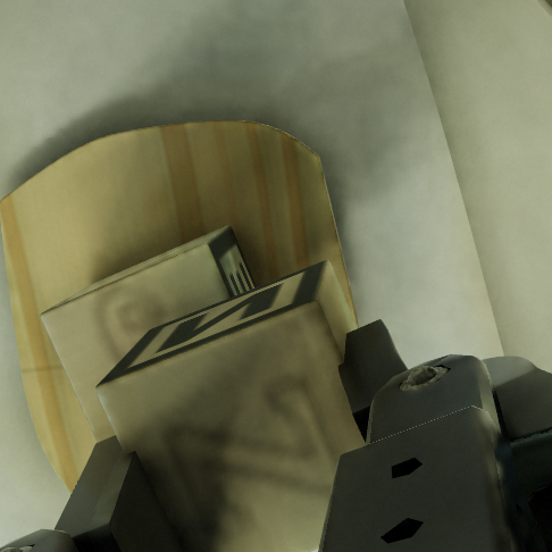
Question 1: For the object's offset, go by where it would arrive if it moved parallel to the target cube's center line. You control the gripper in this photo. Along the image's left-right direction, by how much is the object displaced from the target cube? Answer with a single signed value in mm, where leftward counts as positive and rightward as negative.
-18.8 mm

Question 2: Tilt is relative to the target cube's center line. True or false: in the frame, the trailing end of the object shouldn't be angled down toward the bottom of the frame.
True

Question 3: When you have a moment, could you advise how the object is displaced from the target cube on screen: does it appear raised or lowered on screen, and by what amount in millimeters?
Lowered, 1.7 mm

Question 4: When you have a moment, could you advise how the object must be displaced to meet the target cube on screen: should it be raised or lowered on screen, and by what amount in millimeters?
Raised, 1.7 mm
